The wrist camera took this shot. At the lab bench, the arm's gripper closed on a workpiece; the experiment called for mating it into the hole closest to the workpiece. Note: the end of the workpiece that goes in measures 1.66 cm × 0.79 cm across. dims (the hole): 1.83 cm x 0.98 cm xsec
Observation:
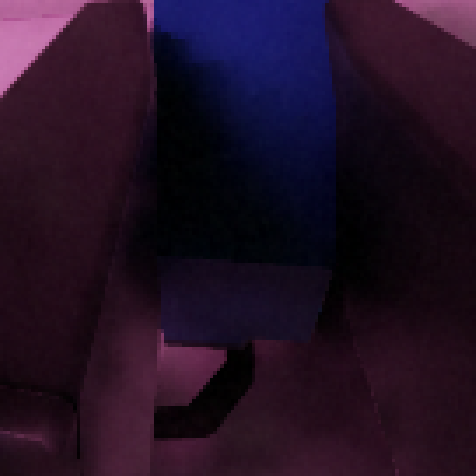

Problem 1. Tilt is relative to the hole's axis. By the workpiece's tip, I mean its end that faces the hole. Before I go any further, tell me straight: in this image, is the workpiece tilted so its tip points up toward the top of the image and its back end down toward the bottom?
No
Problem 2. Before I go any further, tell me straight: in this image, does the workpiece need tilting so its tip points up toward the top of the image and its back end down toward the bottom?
Yes
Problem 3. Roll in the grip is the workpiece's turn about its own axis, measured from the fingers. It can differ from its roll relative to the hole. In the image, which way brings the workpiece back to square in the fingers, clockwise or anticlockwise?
anticlockwise
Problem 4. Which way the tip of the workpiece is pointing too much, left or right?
It points too much to the left.
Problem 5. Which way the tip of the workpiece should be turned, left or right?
It should be turned to the right.
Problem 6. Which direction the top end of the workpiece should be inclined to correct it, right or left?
It should be inclined to the left.
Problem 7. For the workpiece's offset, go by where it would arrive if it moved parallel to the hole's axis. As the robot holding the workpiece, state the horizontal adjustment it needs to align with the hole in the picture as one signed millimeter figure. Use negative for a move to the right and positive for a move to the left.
+5 mm
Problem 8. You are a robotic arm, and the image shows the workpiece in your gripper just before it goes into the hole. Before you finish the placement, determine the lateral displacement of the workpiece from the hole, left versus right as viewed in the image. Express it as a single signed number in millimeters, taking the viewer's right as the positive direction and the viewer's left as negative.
+5 mm
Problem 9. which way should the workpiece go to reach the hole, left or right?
left
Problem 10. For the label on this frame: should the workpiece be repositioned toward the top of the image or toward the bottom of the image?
Bottom
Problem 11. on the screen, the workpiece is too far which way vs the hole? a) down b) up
b
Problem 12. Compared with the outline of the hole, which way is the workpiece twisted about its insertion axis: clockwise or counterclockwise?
It's twisted clockwise.
